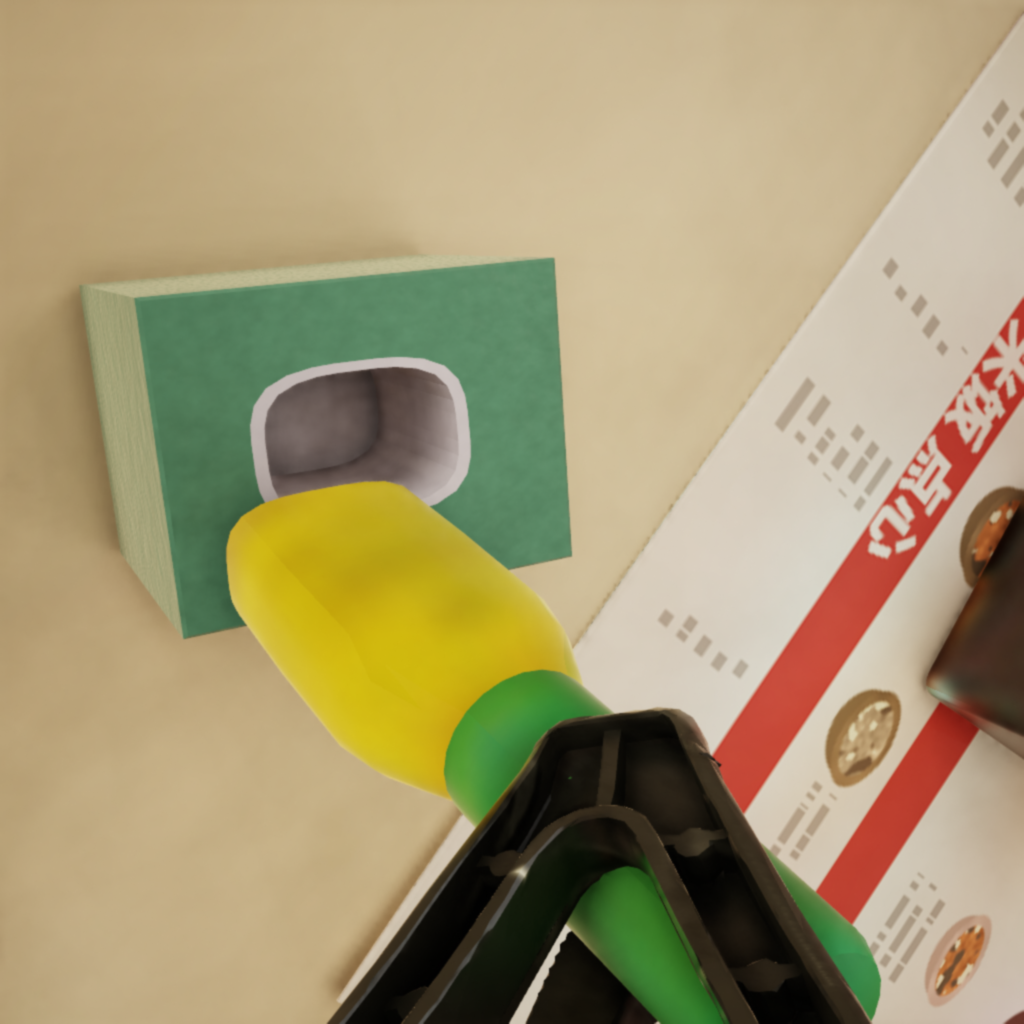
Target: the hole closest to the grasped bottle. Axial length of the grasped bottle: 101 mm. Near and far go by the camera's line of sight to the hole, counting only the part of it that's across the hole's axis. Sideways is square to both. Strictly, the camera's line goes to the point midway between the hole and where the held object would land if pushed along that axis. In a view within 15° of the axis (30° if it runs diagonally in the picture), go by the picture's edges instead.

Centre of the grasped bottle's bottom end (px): (322, 547)
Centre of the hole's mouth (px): (365, 441)
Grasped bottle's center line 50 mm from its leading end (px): (494, 723)
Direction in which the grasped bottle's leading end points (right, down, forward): [-0.50, -0.36, 0.79]
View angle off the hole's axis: 21 degrees
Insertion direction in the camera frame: [-0.44, -0.19, 0.87]
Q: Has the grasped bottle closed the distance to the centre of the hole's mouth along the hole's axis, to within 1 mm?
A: No
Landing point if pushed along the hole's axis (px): (286, 522)
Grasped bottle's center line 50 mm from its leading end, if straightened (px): (468, 652)
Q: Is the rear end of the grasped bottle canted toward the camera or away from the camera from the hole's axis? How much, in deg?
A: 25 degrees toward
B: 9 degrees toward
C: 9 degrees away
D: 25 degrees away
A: C
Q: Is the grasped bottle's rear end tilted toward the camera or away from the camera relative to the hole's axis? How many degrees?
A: Away, 9 degrees
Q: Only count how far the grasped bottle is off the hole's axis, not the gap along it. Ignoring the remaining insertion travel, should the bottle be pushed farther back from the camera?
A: Yes.
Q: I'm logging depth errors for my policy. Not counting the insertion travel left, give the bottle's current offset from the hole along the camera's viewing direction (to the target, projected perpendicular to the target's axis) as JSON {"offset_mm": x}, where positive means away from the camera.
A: {"offset_mm": -4.8}
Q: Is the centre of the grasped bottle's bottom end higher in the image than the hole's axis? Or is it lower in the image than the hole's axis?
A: Lower
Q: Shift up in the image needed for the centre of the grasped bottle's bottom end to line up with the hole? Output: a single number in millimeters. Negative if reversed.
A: 16.9
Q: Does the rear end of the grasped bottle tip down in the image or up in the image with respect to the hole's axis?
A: Down
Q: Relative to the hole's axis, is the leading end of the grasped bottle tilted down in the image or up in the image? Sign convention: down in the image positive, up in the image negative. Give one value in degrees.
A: -7
